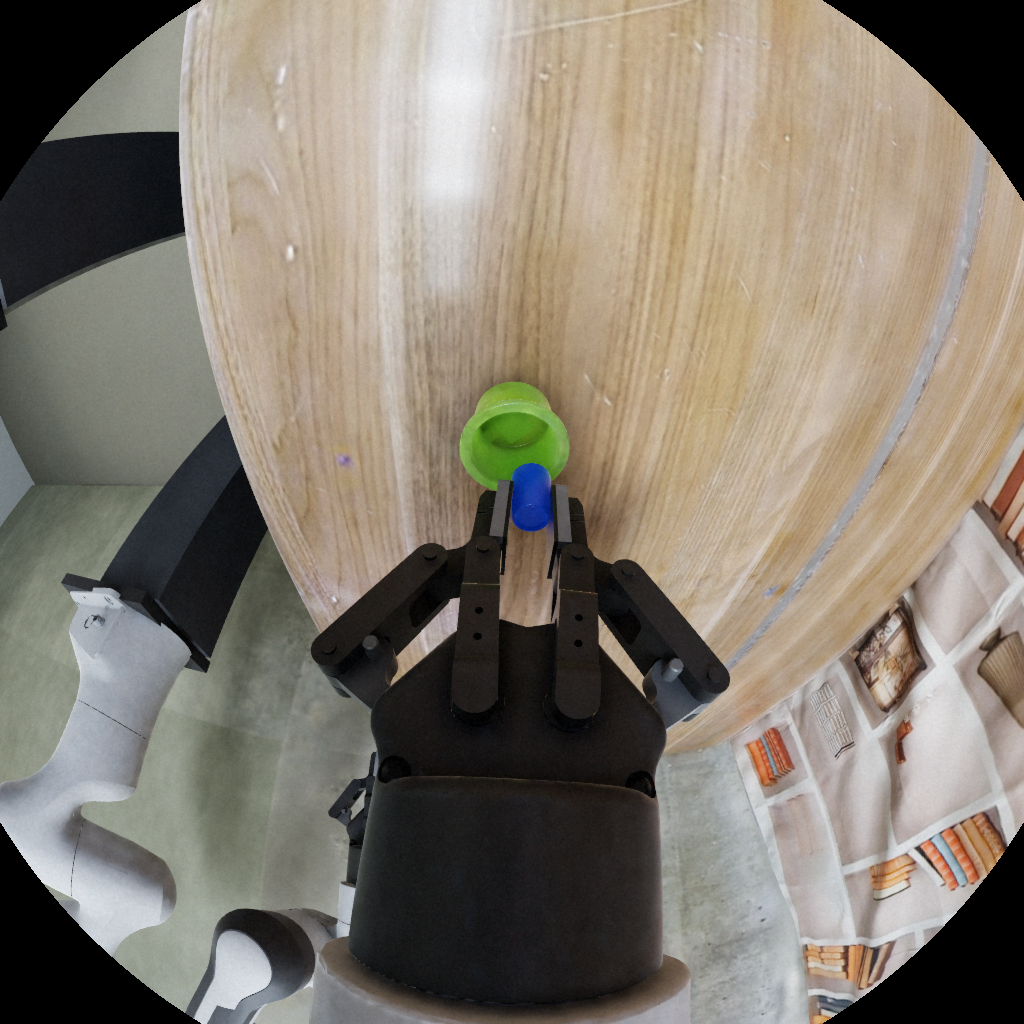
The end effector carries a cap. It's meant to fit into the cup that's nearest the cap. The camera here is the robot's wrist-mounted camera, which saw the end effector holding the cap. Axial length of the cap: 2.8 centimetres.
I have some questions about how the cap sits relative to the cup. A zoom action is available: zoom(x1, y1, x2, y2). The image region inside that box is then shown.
zoom(430, 380, 640, 590)
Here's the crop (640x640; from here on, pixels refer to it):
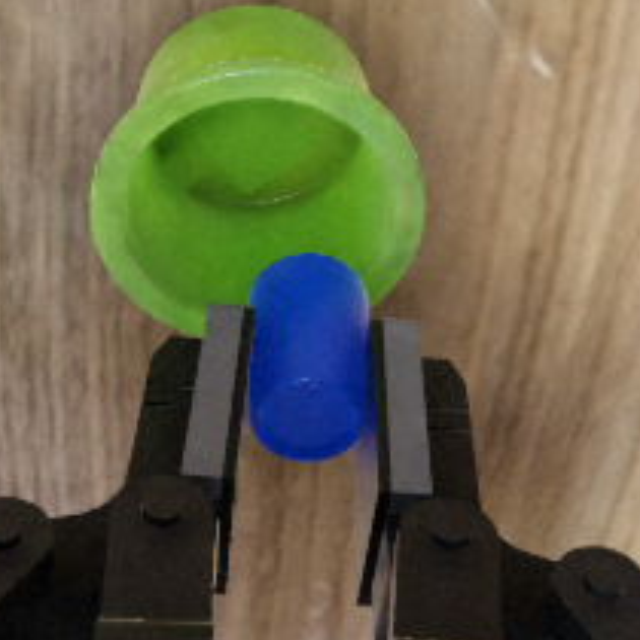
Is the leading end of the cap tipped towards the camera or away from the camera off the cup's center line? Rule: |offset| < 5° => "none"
none
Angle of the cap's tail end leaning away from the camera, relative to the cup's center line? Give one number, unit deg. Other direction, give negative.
-1
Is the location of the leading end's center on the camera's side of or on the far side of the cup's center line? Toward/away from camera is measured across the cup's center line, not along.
Far side
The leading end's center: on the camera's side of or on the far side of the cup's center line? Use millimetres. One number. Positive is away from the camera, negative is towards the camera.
11.5
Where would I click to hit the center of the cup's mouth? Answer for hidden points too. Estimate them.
[258, 218]
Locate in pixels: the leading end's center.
[308, 301]
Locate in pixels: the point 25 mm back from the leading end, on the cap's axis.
[307, 409]
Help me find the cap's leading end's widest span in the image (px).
119 px
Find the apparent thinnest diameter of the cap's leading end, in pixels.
95 px
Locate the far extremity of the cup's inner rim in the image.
[266, 324]
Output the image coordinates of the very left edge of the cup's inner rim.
[122, 228]
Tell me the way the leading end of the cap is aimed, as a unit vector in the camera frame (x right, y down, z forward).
[0.04, -0.66, 0.75]
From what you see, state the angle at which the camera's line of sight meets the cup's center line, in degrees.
34°
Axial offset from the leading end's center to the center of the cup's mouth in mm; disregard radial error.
6.6 mm
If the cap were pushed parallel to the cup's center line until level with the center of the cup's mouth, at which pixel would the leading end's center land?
[305, 275]
